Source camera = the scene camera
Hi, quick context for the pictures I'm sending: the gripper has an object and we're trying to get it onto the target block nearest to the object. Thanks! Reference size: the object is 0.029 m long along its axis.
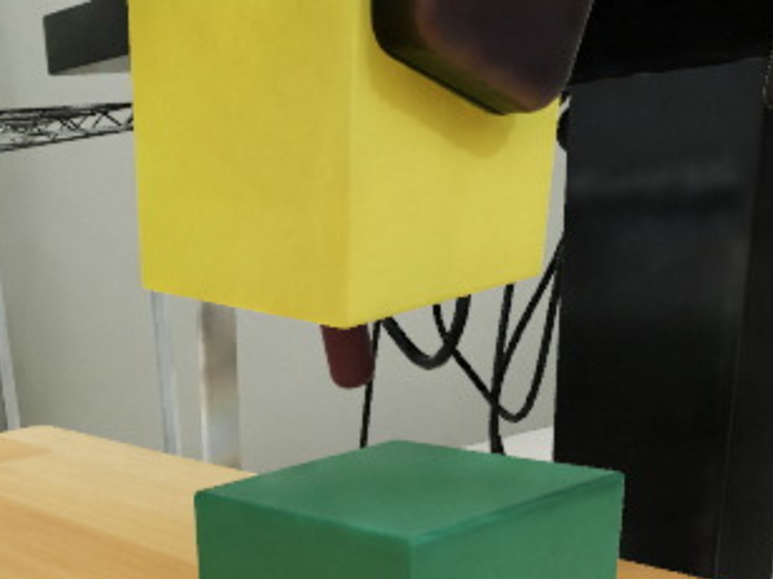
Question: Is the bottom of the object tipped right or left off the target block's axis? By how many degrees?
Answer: 2.6 degrees left
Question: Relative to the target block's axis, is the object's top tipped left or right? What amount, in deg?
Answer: 2.6 degrees right
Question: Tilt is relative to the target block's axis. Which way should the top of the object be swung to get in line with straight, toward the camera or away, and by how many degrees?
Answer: Away from the camera, 6.3°
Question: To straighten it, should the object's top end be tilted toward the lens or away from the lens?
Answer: Away from the lens, 6.3 degrees.
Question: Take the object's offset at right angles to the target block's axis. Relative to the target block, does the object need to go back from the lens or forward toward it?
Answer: Forward toward the lens, 14.2 mm.
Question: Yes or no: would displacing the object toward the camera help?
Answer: Yes
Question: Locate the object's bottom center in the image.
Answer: [337, 283]
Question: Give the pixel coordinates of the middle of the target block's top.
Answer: [402, 481]
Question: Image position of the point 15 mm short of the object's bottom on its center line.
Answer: [341, 120]
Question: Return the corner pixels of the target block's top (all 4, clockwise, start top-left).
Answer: [187, 490], [396, 437], [630, 470], [411, 541]
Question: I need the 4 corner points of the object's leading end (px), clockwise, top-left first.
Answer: [139, 289], [332, 246], [544, 276], [344, 331]
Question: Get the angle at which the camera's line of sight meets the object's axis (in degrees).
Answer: 78.6
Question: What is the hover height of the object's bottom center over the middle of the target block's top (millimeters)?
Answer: 17.3
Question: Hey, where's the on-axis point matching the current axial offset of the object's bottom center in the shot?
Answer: [403, 292]
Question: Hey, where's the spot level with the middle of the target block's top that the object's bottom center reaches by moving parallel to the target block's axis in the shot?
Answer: [340, 452]
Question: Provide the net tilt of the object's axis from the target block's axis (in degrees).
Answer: 6.9
